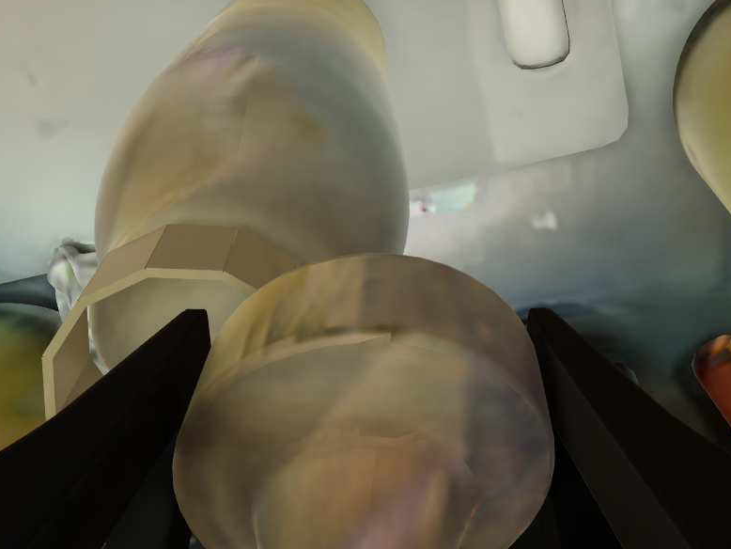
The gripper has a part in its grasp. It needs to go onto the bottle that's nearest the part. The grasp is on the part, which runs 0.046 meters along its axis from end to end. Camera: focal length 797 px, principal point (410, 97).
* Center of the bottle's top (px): (184, 392)
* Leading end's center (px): (372, 383)
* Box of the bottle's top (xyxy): [41, 267, 324, 504]
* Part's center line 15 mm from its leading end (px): (372, 473)
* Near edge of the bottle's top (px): (200, 267)
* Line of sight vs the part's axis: 41 degrees
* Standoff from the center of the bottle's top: 4.7 mm
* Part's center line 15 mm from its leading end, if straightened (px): (373, 464)
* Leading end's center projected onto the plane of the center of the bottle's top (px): (371, 362)

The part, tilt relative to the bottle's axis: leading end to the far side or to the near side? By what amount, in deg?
5 degrees to the near side

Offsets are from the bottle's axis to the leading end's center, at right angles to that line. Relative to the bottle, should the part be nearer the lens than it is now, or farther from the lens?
Farther

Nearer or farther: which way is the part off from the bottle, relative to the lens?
Nearer
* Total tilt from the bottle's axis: 5 degrees
